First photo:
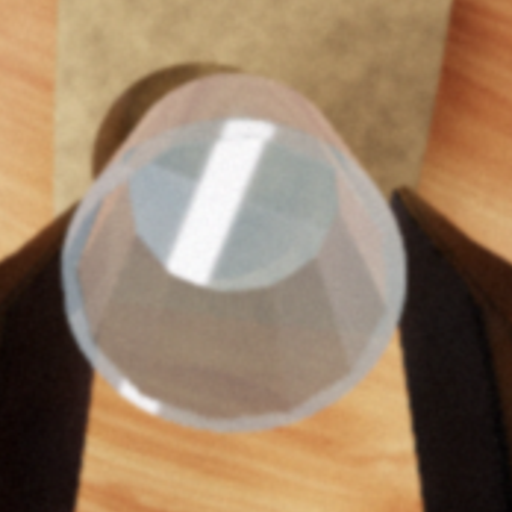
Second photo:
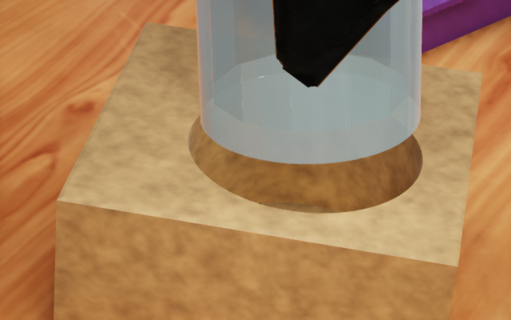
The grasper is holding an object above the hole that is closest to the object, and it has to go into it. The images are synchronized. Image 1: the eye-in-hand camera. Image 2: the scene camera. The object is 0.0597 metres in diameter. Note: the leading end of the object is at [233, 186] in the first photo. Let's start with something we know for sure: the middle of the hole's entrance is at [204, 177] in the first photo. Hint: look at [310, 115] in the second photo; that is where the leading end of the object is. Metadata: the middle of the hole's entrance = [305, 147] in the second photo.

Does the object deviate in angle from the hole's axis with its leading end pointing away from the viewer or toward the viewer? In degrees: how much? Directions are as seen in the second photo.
toward, 5 degrees
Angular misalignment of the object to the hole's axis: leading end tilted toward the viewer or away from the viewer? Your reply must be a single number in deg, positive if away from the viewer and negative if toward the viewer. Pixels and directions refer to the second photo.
-5
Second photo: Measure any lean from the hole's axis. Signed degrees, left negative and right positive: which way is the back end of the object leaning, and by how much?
-7°
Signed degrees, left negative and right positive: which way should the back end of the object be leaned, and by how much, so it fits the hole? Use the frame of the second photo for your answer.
+7°
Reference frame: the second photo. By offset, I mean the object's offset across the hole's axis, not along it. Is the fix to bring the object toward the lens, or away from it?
Toward the lens, 8.5 mm.
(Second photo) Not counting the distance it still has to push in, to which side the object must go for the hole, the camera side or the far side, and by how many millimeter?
To the camera side, 8.5 mm.
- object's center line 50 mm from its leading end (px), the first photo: [233, 257]
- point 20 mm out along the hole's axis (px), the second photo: [312, 82]
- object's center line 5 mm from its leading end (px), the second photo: [310, 98]
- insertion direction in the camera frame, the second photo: [-0.08, 0.85, 0.53]
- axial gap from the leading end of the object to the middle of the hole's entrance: 5.0 mm
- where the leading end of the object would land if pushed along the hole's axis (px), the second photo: [308, 131]
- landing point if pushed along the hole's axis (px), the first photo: [235, 179]
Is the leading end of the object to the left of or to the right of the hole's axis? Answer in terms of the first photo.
right
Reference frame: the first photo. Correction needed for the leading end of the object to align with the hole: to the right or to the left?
left
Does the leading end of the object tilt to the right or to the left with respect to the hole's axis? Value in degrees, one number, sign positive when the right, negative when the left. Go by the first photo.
-3
